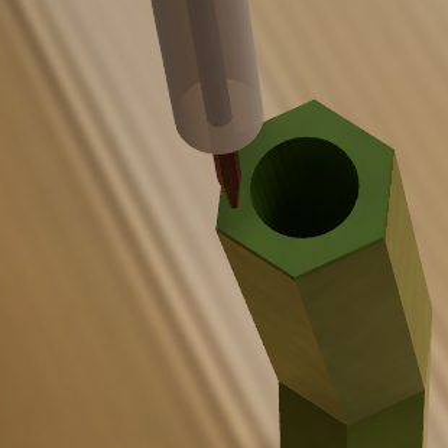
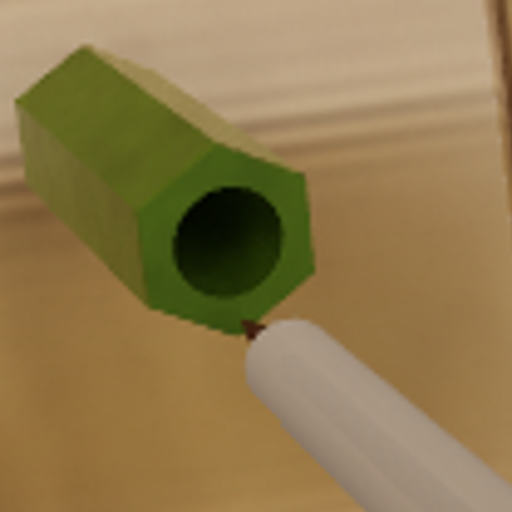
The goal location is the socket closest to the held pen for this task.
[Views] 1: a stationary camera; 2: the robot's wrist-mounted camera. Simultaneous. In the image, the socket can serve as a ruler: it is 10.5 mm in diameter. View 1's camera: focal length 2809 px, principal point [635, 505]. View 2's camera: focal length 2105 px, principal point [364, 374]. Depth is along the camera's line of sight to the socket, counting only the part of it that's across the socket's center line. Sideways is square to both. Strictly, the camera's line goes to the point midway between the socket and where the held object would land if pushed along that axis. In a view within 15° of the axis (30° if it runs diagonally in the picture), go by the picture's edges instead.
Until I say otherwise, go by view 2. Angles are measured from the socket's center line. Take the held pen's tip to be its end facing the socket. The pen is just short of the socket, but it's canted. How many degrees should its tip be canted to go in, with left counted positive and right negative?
+5°
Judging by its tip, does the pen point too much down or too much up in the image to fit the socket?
down
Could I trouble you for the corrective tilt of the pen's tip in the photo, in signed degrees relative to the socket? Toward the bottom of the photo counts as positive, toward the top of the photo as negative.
-6°
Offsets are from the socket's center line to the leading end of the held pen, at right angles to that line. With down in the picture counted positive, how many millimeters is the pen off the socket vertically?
7 mm
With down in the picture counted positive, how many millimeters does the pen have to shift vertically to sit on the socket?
-7 mm
